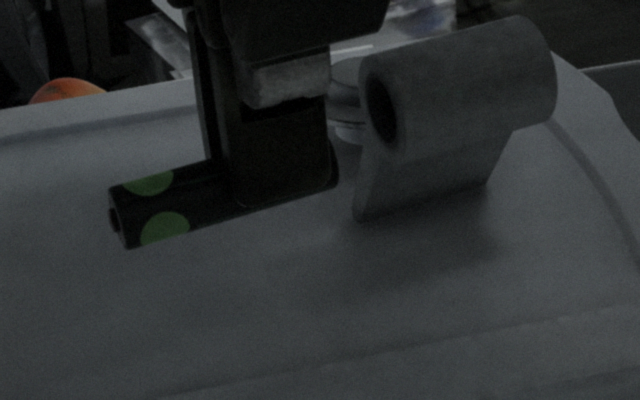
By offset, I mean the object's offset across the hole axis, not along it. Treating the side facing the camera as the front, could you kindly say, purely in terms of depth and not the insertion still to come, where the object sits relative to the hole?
Behind it
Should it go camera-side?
Yes.
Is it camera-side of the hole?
No.
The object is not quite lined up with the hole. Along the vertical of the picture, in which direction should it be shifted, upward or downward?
Upward
